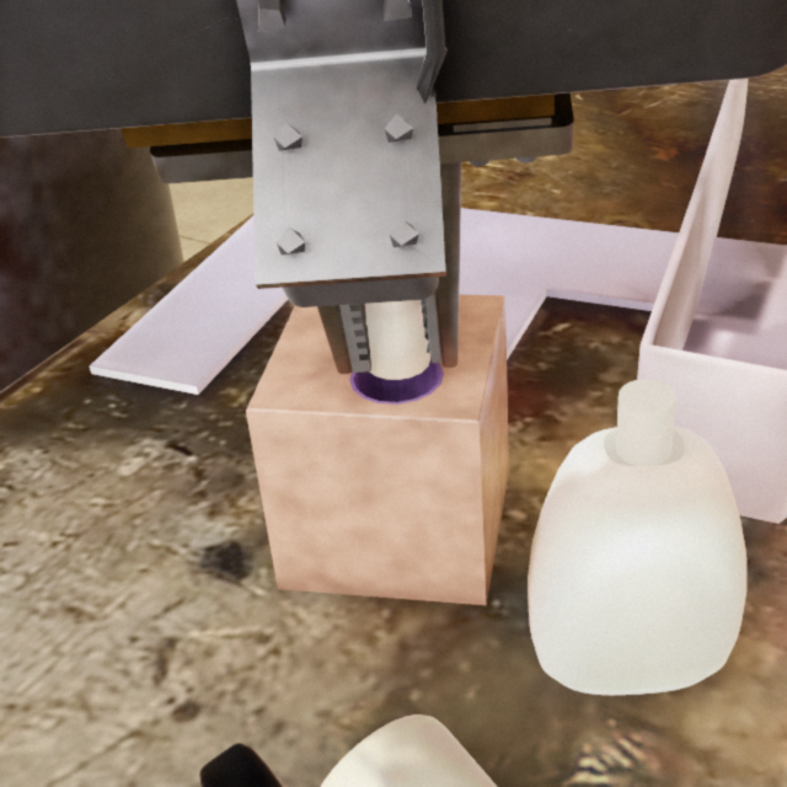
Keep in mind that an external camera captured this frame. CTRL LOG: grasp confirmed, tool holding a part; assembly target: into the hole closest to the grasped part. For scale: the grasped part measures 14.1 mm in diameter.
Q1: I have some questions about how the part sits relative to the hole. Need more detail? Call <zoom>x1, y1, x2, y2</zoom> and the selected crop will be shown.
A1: <zoom>320, 300, 470, 450</zoom>
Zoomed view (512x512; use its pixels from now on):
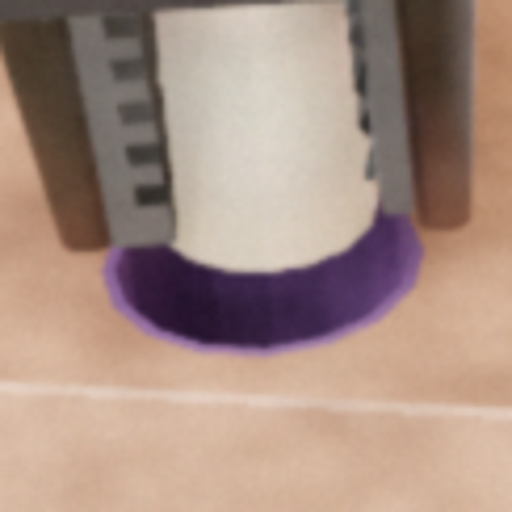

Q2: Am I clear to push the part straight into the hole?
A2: Not yet. Move the part 1.9 mm farther from the camera. Then push it straight in.

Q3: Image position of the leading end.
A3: (266, 210)

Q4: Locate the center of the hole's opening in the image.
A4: (262, 260)

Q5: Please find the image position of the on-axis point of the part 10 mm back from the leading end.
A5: (255, 79)

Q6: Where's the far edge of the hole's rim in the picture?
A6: (255, 178)

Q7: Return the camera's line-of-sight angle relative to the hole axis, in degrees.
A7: 55

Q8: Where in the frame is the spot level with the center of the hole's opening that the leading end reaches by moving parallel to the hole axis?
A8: (272, 276)

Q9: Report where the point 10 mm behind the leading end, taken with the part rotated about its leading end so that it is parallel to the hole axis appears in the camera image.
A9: (255, 80)
